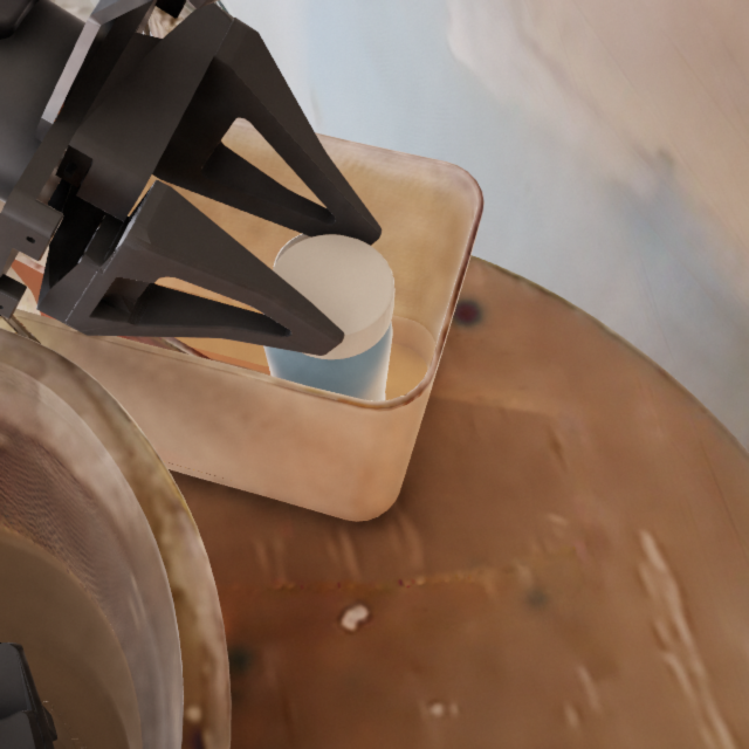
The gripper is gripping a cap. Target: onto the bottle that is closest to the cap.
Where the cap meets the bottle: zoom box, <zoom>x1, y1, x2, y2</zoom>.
<zoom>190, 130, 460, 400</zoom>
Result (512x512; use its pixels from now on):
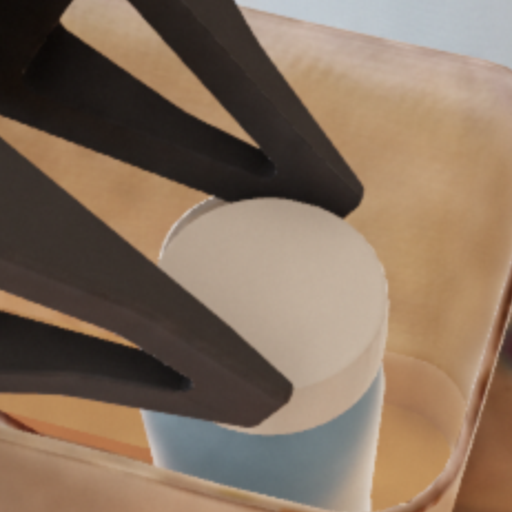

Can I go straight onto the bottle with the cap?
No. Move the cap 2.2 mm left and 17.3 mm away from the camera. Then slide it straight on.
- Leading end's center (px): [270, 336]
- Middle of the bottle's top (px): [253, 261]
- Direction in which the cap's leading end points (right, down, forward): [-0.02, 0.50, 0.87]
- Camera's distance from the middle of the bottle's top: 35.2 cm

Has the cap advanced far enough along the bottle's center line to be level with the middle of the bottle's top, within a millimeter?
Yes
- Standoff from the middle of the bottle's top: 1.0 mm
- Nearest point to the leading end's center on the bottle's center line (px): [253, 258]
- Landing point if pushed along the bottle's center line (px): [270, 339]
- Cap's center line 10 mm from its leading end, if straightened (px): [268, 303]
